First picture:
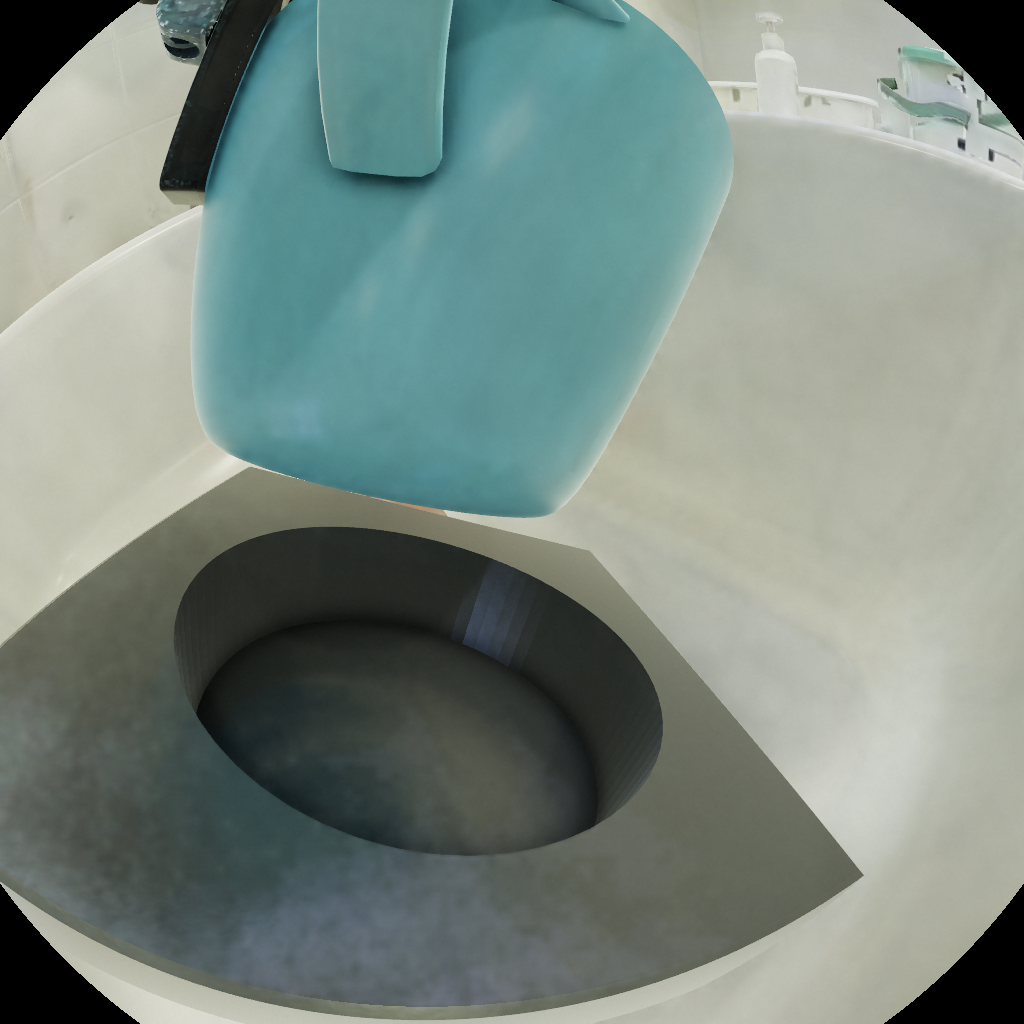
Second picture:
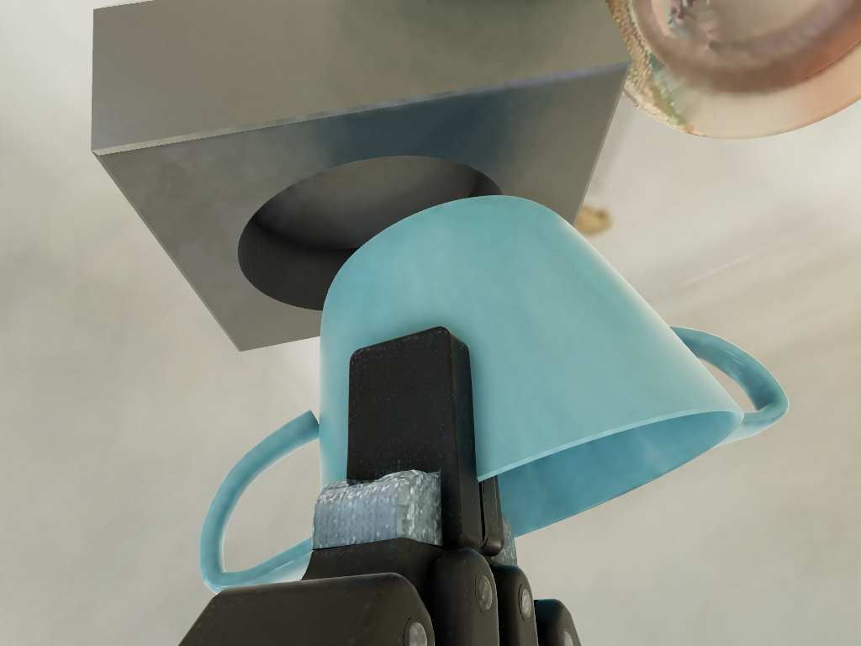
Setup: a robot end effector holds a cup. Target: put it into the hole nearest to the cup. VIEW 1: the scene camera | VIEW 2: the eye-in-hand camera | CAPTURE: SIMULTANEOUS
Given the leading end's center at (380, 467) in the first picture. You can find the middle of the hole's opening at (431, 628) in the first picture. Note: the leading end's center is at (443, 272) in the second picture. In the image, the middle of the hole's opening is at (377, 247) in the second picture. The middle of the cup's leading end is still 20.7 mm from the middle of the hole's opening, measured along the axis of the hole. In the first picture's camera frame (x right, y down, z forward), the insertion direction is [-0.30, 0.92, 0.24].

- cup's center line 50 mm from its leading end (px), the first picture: (454, 214)
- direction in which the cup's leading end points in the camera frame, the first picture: [-0.25, 0.96, 0.14]
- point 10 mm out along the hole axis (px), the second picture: (383, 275)
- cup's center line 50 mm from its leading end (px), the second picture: (511, 443)
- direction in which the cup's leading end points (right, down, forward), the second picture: [-0.32, -0.85, 0.43]
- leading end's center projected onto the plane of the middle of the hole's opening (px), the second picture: (427, 210)
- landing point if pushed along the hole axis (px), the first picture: (358, 568)
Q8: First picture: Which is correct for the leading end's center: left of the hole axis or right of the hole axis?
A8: left
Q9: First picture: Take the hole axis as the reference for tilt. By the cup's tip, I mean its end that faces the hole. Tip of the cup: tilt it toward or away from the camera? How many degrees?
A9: Away, 6°
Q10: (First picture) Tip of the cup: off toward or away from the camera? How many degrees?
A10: Toward, 6°
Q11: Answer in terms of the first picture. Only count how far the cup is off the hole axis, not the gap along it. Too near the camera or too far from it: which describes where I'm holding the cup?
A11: Too far from it.
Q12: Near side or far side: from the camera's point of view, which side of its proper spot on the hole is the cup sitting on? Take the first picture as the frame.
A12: Far side
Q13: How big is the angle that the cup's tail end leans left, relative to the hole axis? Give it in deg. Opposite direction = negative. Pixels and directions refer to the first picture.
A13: 2
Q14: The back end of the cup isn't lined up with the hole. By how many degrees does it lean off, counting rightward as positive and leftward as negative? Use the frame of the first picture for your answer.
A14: -2°
